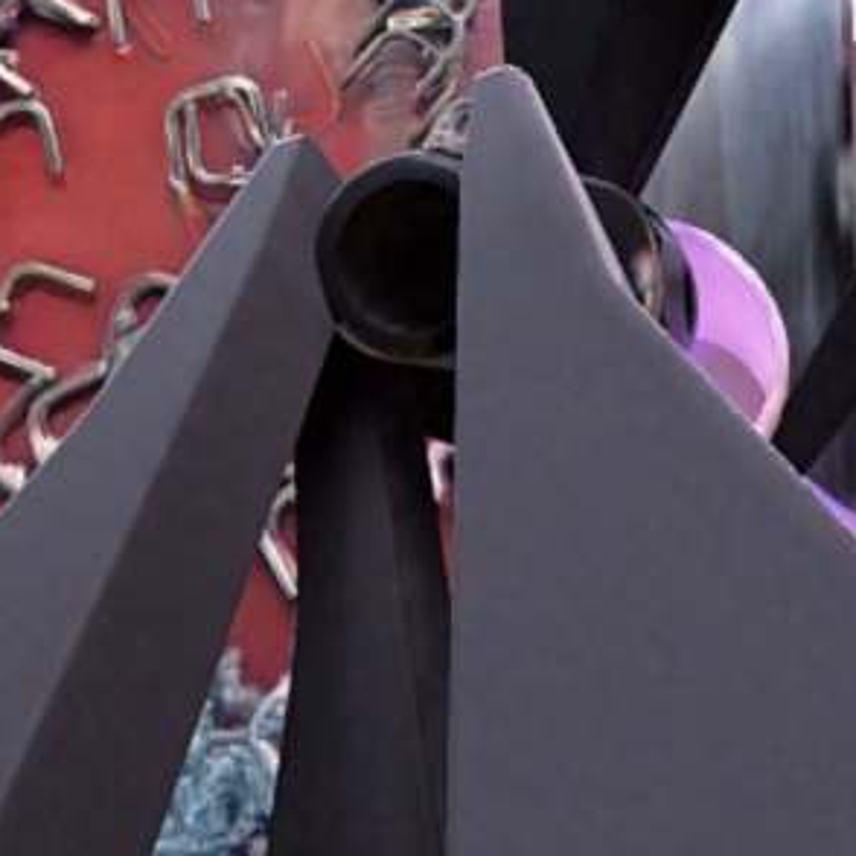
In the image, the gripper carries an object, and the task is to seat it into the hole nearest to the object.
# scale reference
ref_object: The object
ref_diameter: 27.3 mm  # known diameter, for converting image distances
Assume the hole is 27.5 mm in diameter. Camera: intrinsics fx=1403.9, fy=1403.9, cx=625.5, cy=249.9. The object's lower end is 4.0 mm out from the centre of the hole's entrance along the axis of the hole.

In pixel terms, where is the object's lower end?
[569, 312]
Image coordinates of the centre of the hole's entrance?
[640, 358]
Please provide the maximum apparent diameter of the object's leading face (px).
263
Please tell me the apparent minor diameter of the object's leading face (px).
254
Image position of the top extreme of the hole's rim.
[640, 231]
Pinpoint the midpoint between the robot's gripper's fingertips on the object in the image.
[426, 158]
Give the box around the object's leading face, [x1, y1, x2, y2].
[443, 183, 699, 444]
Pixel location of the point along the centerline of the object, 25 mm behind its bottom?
[510, 291]
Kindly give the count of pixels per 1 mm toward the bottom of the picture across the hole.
9.3
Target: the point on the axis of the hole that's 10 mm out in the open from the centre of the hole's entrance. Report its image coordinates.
[630, 340]
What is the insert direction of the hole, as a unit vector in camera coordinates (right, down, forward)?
[0.11, 0.26, 0.96]
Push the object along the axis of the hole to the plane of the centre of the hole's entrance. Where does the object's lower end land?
[575, 320]
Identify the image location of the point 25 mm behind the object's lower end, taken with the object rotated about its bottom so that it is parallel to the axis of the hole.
[528, 251]
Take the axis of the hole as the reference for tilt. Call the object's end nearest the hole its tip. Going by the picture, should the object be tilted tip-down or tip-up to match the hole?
tip-down
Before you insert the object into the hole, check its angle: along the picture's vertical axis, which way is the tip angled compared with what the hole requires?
Up
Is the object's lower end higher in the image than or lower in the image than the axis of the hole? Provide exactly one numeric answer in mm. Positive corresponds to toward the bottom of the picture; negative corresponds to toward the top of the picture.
-4.3
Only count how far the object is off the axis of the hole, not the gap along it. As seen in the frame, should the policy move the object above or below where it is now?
Below
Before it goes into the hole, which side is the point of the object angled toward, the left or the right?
It's angled toward the right.
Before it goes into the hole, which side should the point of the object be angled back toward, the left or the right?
It should be angled back toward the left.
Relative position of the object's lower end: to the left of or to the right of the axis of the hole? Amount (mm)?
7.0 mm left
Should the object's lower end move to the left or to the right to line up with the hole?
Right
